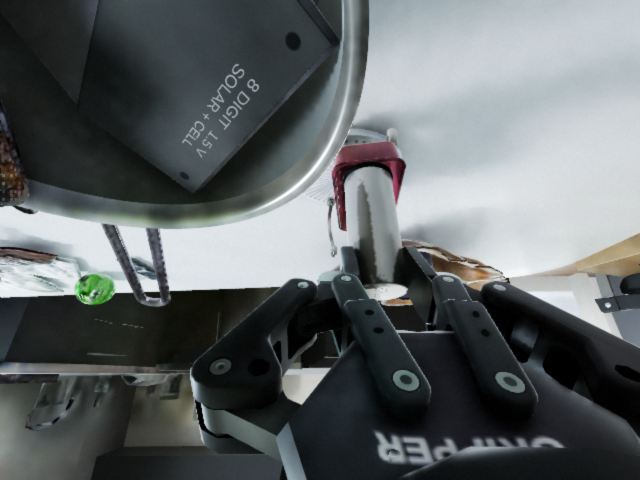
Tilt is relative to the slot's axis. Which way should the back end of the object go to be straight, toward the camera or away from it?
Away from the camera, by 4°.
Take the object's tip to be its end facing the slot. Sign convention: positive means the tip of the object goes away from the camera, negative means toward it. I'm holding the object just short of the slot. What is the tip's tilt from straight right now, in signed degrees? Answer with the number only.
4
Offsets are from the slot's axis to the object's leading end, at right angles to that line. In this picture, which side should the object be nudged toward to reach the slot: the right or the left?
It should be nudged toward the left.
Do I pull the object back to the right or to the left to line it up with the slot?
left
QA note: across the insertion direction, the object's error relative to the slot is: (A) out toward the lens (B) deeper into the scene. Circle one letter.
A
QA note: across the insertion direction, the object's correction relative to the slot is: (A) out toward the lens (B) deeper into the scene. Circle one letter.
B
